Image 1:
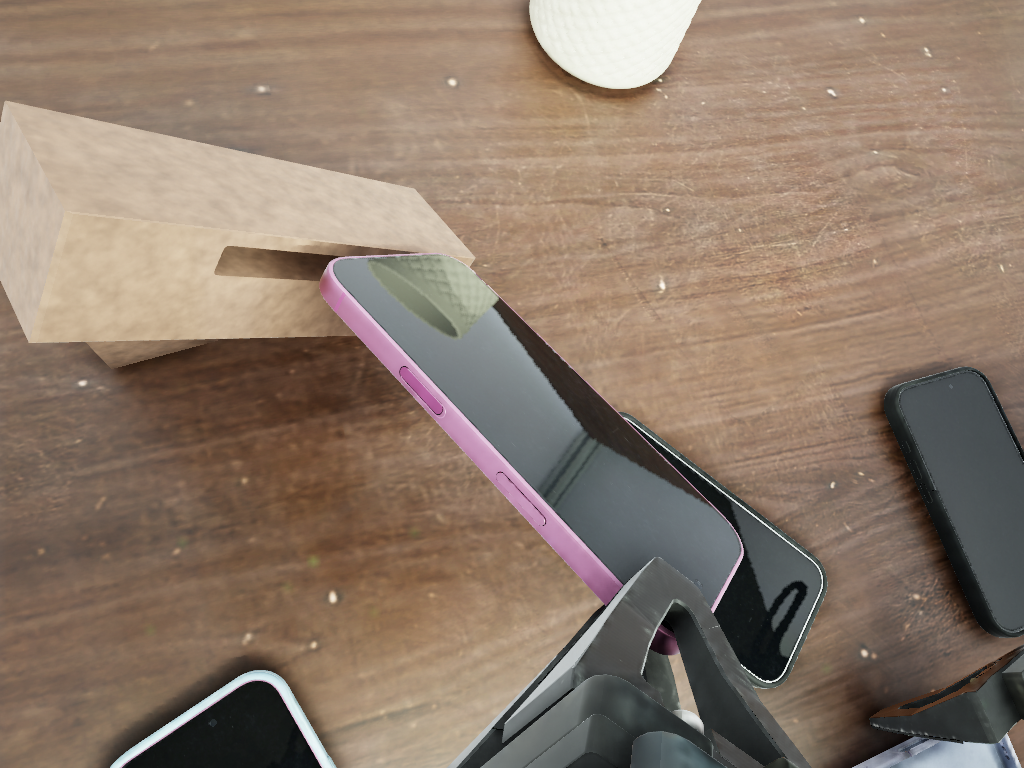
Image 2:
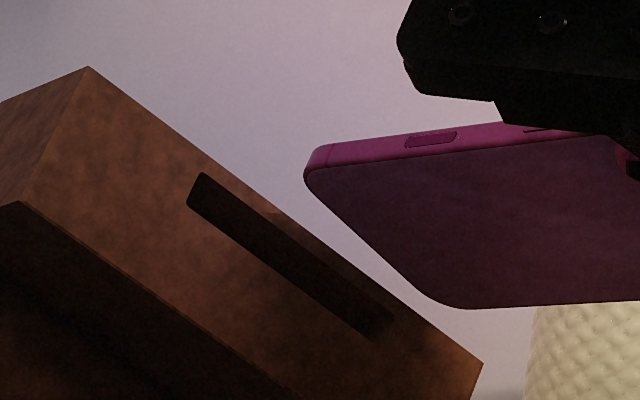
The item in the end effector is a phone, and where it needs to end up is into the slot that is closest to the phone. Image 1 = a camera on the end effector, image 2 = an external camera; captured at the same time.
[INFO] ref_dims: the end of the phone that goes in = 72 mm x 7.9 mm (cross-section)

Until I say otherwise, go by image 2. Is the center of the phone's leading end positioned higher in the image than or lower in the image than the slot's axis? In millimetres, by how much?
2.7 mm higher
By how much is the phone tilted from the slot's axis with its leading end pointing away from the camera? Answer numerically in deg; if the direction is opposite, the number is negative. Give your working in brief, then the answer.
If it were straight, the phone would be seen about 39° from end-on
It's seen about 46° from end-on
Its tail end leans 46 - 39 = 7° away from the camera, so its leading end points toward the camera
=> -7
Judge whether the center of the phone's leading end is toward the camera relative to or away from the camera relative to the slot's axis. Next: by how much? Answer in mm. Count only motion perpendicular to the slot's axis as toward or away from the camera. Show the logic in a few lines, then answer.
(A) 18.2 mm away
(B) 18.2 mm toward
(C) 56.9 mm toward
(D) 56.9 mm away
Image 2: leading end at [369, 232], slot at [293, 261]
Image 1: leading end at [387, 262], slot at [323, 268]
Let g be the gap along the axis, d the offset away from image 2's camera, and s the offset downward in image 2
s ≈ -2.7 mm
In image 2 it looks 22.6 mm out along the axis: 0.6 g + 0.8 d = 22.6
In image 1 it looks 18.4 mm across the axis (right is positive): 0.99 d - 0.13 s = 18.4
Solving: g = 13.4 mm, d = 18.2 mm
=> A
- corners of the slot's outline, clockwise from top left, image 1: [225, 245], [410, 262], [397, 285], [212, 275]
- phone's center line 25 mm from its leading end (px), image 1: [435, 311]
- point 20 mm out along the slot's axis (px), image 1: [352, 307]
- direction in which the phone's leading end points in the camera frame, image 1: [-0.68, -0.69, 0.25]
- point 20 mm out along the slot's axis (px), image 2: [336, 251]
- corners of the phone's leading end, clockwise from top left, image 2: [310, 161], [435, 277], [426, 300], [299, 185]
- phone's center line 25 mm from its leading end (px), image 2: [435, 226]
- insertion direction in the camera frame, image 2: [-0.59, 0.17, 0.79]
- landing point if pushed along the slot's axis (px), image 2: [340, 239]
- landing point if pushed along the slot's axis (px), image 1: [367, 237]
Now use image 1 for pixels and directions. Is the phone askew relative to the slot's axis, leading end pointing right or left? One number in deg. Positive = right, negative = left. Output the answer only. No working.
-5
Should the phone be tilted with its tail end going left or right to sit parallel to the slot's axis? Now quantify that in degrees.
5° left
